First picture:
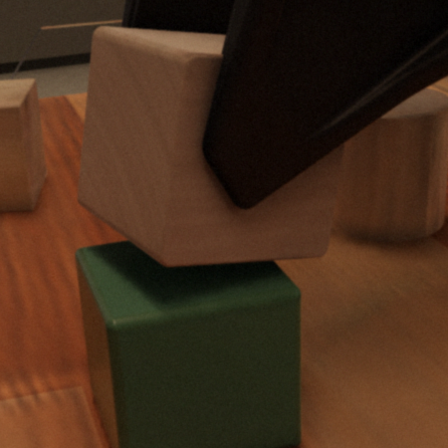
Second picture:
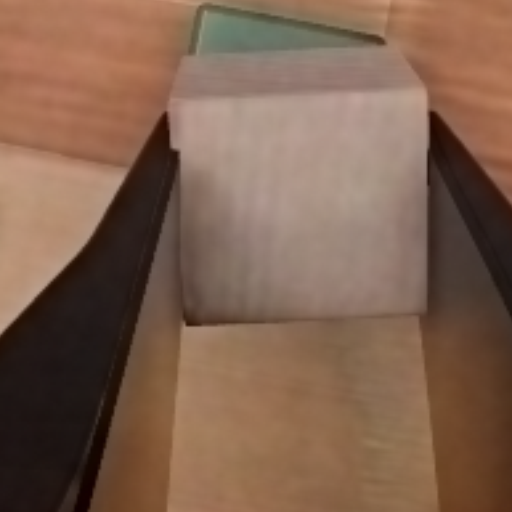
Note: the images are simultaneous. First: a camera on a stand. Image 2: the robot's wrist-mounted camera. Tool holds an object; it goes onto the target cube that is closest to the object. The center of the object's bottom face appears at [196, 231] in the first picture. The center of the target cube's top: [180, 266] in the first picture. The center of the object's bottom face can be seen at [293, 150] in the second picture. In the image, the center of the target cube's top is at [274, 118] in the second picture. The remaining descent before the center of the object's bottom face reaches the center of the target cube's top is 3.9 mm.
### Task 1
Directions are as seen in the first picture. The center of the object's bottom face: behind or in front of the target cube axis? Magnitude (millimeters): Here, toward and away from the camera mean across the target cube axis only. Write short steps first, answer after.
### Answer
Leading end at [196, 231], target cube at [180, 266]
Gap along the axis ≈ 3.9 mm
Pushed straight on, it lands at [197, 253]
Its miss has a component of 11.6 px away from the viewer
Scale that way ≈ 2.7 px/mm
Offset = 11.6 / 2.7 = 4.3 mm
=> Behind, 4.3 mm
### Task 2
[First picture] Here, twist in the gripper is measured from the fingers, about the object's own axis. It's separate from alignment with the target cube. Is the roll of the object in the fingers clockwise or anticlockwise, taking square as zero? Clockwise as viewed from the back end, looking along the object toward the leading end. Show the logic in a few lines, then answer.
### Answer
Across its leading end, its midline runs from [113, 234] to [271, 228]
Square in the fingers, that would run from [112, 233] to [273, 229]
So it's rolled about 2° anticlockwise
=> Anticlockwise
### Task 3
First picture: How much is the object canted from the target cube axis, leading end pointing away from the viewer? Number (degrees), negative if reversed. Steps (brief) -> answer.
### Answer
If it were straight, the object would be seen about 66° from end-on
It's seen about 73° from end-on
Its back end leans 73 - 66 = 7° away from the viewer, so its leading end points toward the viewer
=> -7
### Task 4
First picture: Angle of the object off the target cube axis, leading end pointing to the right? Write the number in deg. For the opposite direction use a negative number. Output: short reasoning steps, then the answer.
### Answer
Leading end at [196, 231]
20 mm back along its center line: [213, 107]
If it were straight, that would be at [190, 109]
The difference has a component of 23.7 px to the right
At about 6.63 px/mm, that's 23.7 / 6.63 = 3.6 mm
Its back end leans asin(3.6 / 20) = 10° that way, so its leading end points to the left
=> -10
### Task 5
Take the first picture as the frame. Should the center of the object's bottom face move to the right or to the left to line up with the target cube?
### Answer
Left
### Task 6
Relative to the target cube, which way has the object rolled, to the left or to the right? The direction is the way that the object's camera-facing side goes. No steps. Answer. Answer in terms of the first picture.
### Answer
Right
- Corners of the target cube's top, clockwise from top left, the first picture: [72, 245], [240, 218], [305, 289], [105, 324]
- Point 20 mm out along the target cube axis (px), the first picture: [173, 144]
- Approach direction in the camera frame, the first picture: [0.08, 0.91, 0.40]
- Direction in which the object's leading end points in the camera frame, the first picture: [-0.11, 0.95, 0.30]
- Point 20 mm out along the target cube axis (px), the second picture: [274, 122]
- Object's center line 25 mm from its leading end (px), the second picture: [301, 205]
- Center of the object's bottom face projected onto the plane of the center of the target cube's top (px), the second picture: [292, 148]
